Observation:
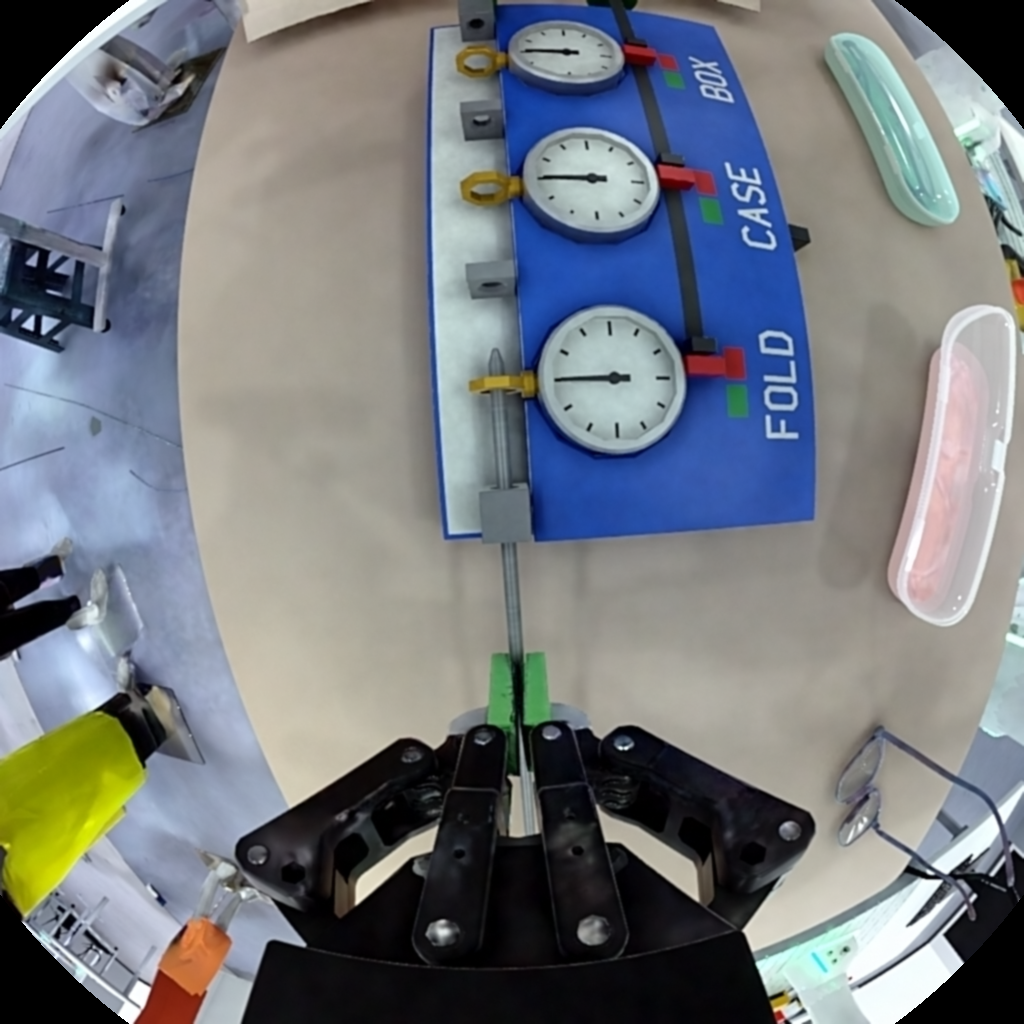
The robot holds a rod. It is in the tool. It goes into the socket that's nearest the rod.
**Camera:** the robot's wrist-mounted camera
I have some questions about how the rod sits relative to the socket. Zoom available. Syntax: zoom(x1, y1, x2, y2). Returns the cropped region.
zoom(380, 250, 610, 480)
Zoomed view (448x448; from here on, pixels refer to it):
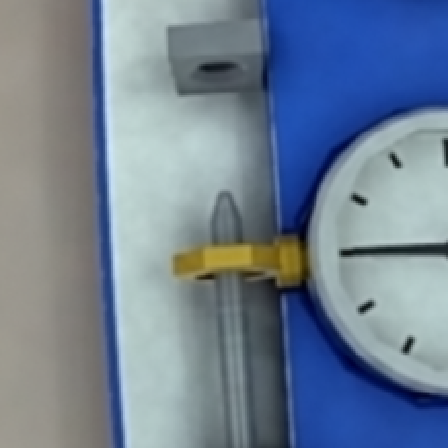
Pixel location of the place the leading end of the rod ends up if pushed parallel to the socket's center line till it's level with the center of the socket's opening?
[217, 66]
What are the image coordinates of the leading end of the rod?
[224, 191]
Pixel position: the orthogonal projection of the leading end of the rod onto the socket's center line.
[224, 194]
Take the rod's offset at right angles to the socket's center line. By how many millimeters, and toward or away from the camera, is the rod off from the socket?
2.6 mm toward the camera.
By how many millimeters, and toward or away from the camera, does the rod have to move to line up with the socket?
2.6 mm away from the camera.
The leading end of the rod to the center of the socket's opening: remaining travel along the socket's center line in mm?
21.4 mm
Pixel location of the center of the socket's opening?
[217, 71]
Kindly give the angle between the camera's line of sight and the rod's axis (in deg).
78 deg
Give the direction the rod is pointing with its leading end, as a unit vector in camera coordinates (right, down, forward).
[-0.07, -0.99, -0.16]
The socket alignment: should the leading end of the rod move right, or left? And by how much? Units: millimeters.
0.0 mm
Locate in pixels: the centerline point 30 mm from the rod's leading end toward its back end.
[236, 377]
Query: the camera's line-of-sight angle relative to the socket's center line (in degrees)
70 deg
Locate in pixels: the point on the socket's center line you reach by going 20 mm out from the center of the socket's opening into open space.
[224, 186]
